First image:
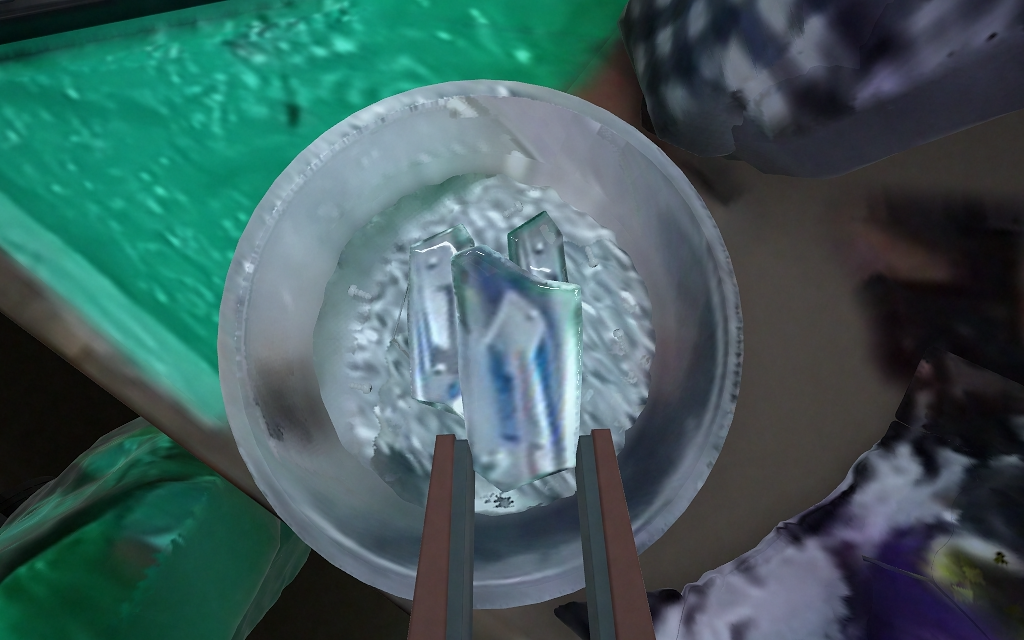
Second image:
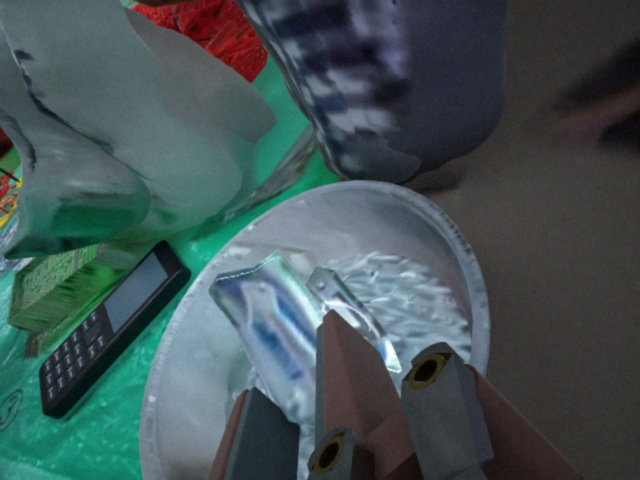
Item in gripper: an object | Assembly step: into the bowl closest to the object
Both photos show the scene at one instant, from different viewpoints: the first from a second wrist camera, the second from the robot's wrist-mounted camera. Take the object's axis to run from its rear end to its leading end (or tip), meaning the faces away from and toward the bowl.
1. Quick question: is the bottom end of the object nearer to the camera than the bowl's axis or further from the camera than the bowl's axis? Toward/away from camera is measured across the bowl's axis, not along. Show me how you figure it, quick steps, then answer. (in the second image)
Leading end at (290, 342), bowl at (286, 336)
Gap along the axis ≈ 13.1 mm
Pushed straight in, it lands at (311, 358)
Its miss has a component of 33.8 px nearer to the camera
Scale that way ≈ 2.08 px/mm
Offset = 33.8 / 2.08 = 16.2 mm
So: Nearer
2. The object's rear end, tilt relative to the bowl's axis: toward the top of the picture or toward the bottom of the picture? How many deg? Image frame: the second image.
Down, 11 degrees
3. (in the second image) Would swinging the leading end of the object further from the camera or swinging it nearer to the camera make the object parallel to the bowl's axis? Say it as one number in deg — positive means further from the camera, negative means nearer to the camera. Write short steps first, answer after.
Leading end at (290, 342)
10 mm back along its center line: (272, 337)
If it were straight, that would be at (271, 328)
The difference has a component of 5.0 px nearer to the camera
At about 2.25 px/mm, that's 5.0 / 2.25 = 2.2 mm
Its rear end leans asin(2.2 / 10) = 13° that way, so its leading end points further from the camera
So: -13
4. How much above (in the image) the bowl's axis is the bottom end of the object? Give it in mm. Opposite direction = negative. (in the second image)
-0.8
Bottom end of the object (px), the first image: (519, 390)
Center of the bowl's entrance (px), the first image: (492, 332)
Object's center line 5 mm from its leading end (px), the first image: (520, 397)
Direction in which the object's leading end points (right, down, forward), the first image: [-0.01, -0.20, 0.98]
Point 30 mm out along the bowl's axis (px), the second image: (233, 297)
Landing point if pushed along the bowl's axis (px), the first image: (514, 388)
